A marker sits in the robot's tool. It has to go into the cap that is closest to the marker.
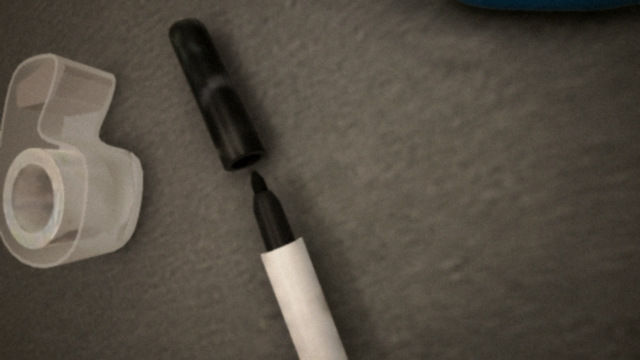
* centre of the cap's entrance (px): (246, 161)
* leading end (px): (253, 171)
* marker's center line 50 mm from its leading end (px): (319, 340)
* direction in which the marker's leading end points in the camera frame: [-0.38, -0.91, 0.13]
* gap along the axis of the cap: 6.2 mm
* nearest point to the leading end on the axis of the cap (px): (254, 178)
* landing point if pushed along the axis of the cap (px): (244, 152)
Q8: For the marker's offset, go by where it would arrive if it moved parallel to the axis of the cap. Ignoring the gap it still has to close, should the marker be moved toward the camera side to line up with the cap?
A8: No
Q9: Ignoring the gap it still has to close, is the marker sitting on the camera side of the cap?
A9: Yes
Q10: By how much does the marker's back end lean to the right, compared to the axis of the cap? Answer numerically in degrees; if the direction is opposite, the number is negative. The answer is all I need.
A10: -4
